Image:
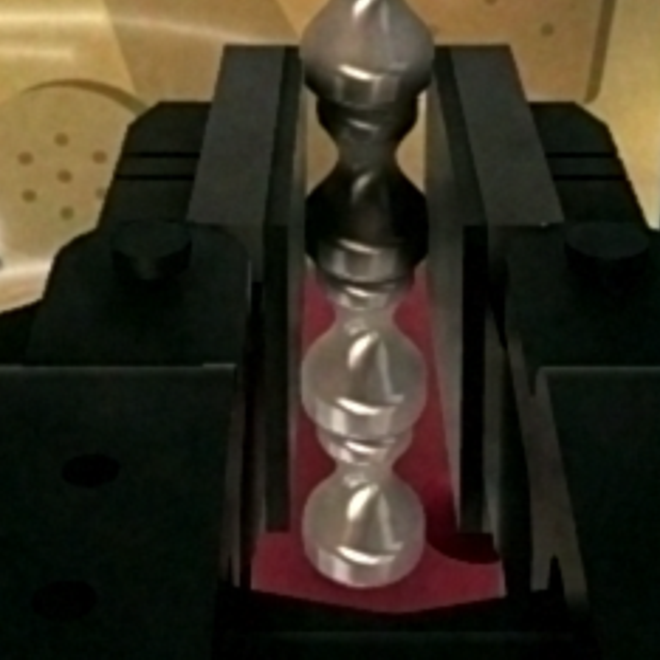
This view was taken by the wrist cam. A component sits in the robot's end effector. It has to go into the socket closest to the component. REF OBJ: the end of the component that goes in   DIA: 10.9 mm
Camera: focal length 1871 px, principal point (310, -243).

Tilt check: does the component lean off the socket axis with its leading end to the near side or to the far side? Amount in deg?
near side, 3°
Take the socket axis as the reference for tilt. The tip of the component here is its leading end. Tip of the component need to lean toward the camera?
No
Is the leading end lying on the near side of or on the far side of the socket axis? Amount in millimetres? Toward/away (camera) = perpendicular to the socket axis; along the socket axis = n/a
near side, 11 mm
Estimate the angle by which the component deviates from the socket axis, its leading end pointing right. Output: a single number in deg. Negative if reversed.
0
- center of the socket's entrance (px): (477, 513)
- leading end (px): (363, 547)
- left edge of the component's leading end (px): (303, 544)
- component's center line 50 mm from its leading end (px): (368, 58)
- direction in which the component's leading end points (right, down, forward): [0.00, 0.94, 0.35]
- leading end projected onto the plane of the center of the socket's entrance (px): (363, 599)
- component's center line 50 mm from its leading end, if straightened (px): (368, 72)
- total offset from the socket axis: 15 mm
